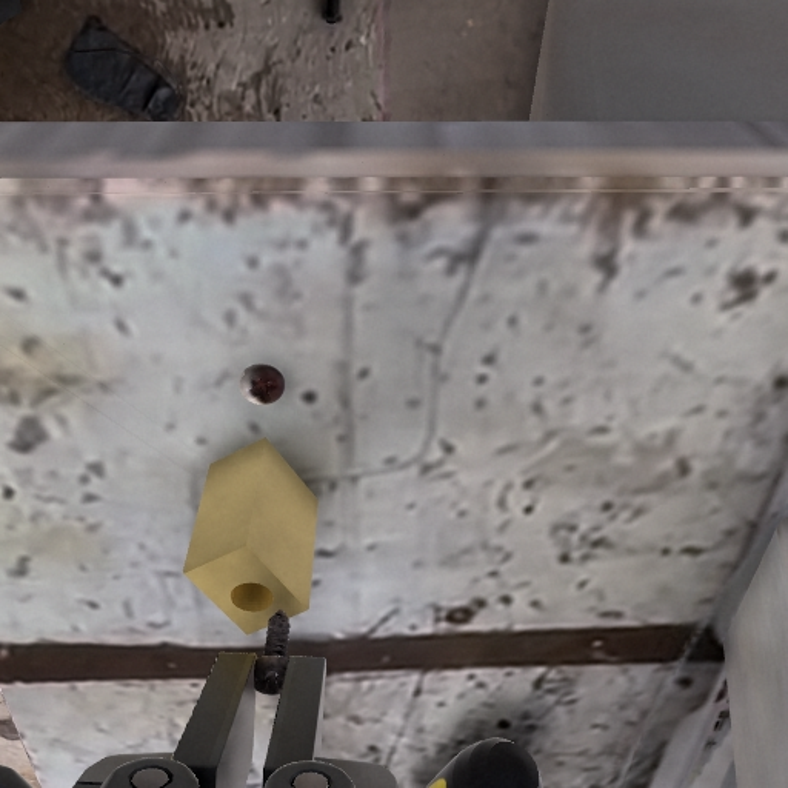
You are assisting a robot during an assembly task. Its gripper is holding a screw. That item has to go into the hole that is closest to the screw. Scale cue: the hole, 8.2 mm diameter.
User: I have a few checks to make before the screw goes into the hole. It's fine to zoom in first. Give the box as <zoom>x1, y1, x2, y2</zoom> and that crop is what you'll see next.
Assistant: <zoom>170, 520, 350, 700</zoom>
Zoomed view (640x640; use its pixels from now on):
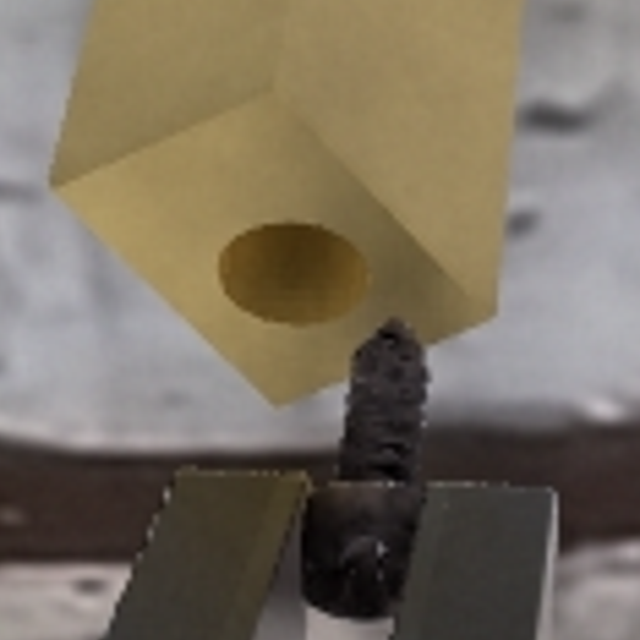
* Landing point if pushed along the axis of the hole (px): (395, 310)
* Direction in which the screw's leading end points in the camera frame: [-0.01, -0.56, 0.83]
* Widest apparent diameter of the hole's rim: 152 px
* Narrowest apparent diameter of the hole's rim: 102 px
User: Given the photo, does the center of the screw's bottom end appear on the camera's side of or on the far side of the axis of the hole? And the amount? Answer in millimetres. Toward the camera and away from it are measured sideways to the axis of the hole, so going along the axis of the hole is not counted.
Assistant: Far side, 2 mm
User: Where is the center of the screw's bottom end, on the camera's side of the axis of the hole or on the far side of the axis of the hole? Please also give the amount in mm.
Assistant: Far side, 2 mm
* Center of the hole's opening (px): (293, 274)
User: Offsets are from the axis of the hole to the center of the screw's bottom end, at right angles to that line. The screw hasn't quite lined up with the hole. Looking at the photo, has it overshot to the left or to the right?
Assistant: It has overshot to the right.
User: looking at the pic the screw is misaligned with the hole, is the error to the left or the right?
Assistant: to the right
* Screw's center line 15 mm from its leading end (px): (364, 554)
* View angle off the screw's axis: 49.1 degrees
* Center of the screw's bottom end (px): (393, 324)
